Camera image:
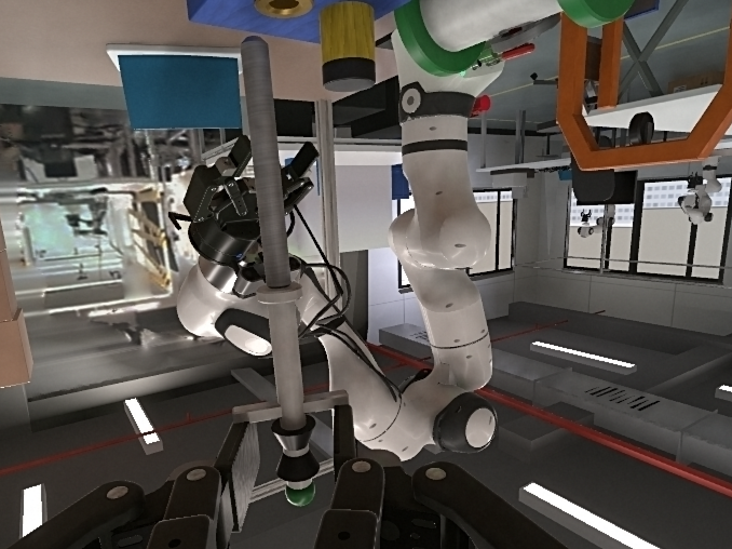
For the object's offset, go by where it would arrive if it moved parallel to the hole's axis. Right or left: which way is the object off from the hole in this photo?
It's off to the left.
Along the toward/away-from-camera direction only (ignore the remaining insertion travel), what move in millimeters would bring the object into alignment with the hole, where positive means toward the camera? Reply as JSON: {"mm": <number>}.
{"mm": -2.5}
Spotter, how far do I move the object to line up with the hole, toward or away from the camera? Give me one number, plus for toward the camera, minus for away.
-2.5 mm
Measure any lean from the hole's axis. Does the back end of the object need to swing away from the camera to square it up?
No
